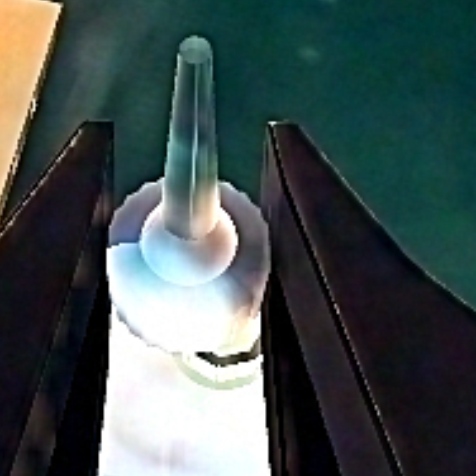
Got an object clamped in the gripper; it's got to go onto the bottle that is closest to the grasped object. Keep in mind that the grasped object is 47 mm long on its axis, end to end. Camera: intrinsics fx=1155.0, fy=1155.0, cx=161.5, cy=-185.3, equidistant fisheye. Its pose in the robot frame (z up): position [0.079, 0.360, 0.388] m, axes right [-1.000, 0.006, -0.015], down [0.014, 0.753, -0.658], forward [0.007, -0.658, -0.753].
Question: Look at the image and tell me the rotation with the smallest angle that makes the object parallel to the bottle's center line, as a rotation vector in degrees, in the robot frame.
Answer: [-2, 0, 0]
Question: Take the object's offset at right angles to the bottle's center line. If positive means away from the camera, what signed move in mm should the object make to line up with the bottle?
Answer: +3.5 mm
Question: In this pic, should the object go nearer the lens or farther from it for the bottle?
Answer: Farther
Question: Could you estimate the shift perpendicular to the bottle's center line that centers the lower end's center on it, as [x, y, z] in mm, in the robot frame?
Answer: [-5.0, -3.1, 0.0]
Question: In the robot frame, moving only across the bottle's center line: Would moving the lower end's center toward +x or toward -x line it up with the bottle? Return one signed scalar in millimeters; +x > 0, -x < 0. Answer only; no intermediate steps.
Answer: -5.0
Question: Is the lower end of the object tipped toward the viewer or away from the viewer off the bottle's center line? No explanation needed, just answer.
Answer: toward
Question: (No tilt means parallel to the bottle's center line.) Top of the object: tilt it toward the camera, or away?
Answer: Toward
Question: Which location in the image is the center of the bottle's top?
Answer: (226, 321)
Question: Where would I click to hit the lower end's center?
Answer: (187, 281)
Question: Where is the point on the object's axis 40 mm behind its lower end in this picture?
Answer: (192, 96)
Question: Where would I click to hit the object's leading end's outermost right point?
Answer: (267, 286)
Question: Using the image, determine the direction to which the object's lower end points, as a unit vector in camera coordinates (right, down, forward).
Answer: [0.01, 0.68, 0.73]
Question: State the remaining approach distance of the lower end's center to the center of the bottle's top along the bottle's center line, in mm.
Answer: 26.0 mm
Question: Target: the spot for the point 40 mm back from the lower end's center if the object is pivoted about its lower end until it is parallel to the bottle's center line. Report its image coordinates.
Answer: (189, 110)
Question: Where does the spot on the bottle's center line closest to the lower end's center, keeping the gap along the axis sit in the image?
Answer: (234, 253)
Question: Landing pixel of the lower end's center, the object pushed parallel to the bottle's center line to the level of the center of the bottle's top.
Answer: (186, 345)
